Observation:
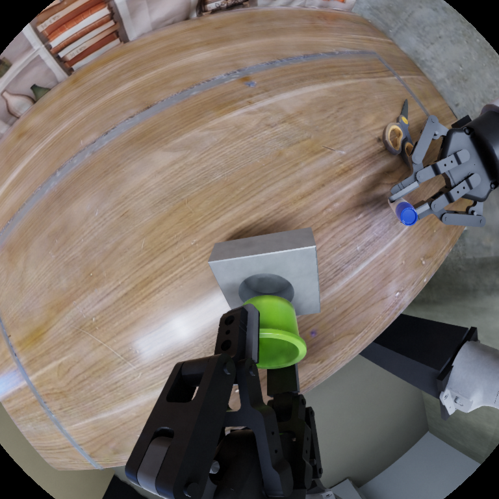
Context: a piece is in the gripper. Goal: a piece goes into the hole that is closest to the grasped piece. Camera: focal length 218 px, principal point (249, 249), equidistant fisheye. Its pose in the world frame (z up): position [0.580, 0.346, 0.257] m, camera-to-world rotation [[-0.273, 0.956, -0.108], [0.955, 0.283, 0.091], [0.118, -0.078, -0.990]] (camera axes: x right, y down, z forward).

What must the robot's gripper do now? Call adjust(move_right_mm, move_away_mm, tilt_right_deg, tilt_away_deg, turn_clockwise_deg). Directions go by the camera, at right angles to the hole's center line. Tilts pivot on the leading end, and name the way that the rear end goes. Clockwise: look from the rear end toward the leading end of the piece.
adjust(-2.0, -2.8, -1, 0, 0)

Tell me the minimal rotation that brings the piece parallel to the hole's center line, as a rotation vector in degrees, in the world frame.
[1, 1, -1]

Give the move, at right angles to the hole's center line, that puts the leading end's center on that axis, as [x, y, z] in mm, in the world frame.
[-1.5, -2.8, 1.4]
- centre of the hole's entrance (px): (266, 294)
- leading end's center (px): (267, 312)
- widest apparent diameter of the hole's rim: 56 px
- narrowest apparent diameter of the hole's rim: 37 px
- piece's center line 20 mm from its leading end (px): (267, 335)
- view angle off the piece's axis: 52°
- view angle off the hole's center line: 48°
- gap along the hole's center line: 16.1 mm
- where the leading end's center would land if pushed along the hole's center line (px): (268, 296)
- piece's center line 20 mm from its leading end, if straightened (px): (266, 335)
